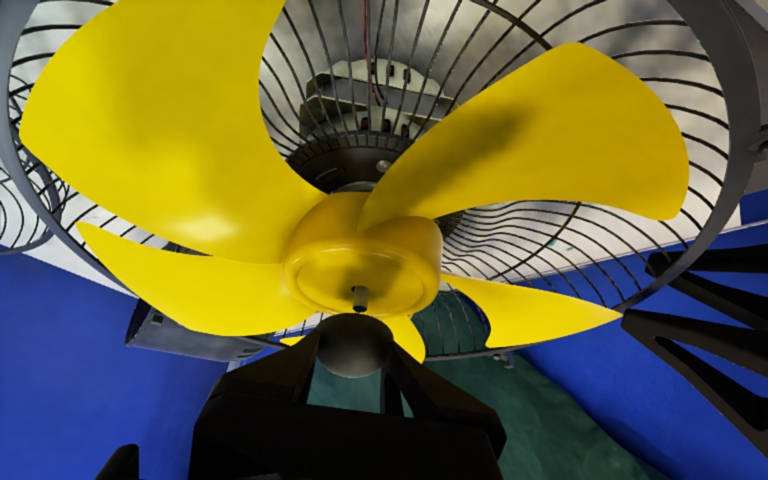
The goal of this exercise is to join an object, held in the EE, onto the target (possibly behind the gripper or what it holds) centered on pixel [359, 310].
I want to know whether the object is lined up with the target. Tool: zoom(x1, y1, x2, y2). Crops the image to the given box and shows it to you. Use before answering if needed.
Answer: zoom(280, 300, 420, 440)
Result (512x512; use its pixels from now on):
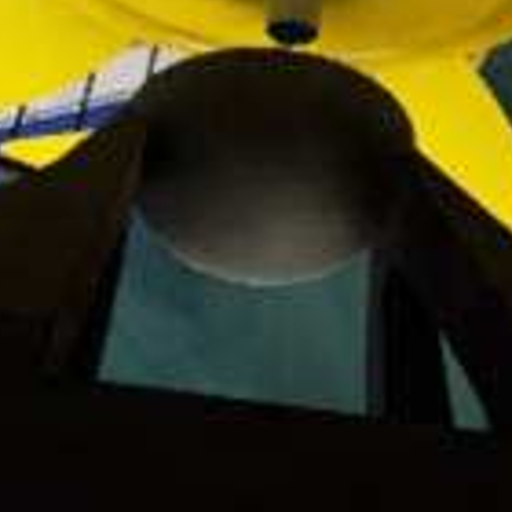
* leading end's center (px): [269, 142]
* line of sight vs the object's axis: 55 deg
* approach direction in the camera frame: [0.05, -0.82, 0.57]
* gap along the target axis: 11.8 mm
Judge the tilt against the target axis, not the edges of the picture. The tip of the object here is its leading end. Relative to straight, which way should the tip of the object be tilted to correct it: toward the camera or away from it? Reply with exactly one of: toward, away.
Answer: toward
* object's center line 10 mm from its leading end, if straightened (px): [261, 221]
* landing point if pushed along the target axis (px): [278, 54]
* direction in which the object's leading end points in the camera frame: [0.03, -0.64, 0.77]
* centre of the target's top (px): [292, 37]
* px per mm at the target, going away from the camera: 3.3
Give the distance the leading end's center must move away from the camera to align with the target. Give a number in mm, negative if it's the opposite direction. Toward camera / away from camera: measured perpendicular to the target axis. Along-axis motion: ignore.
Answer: -5.8
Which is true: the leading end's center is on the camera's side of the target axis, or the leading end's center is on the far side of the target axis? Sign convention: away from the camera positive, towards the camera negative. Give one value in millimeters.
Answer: 5.8
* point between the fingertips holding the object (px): [263, 168]
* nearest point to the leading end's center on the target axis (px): [283, 126]
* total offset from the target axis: 6.0 mm
